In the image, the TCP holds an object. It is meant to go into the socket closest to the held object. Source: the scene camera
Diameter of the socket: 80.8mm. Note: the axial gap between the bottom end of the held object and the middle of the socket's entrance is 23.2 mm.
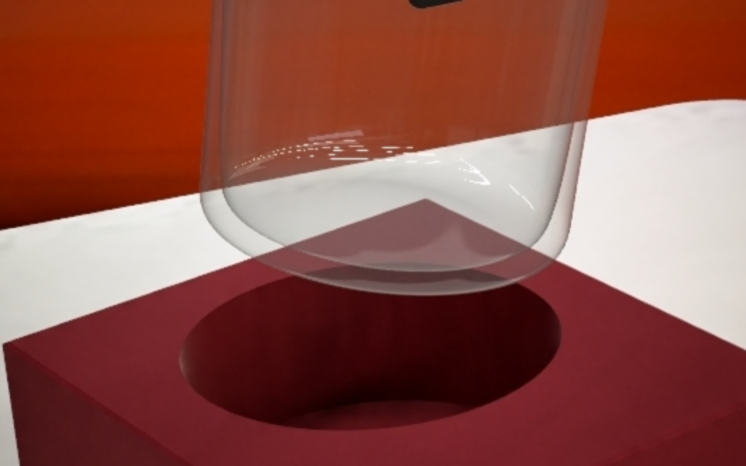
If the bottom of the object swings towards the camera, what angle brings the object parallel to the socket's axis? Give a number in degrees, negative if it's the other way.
0
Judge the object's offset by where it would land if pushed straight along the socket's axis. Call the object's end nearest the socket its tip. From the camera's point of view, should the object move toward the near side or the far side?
Toward the near side.
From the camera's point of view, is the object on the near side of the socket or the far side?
The far side.
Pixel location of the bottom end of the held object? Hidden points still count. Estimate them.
[382, 227]
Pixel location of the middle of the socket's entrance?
[370, 341]
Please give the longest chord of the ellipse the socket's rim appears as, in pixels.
381 px
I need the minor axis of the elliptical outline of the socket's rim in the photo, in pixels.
165 px
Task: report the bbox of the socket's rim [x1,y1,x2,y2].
[180, 262, 560, 430]
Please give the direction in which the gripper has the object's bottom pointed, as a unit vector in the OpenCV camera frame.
[-0.11, 0.91, 0.40]
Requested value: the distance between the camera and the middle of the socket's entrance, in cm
59.0 cm
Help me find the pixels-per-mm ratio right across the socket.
4.7
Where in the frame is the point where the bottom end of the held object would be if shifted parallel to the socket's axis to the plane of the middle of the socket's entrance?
[390, 326]
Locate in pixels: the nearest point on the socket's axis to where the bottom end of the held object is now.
[361, 240]
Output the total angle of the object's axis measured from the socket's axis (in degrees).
10 deg
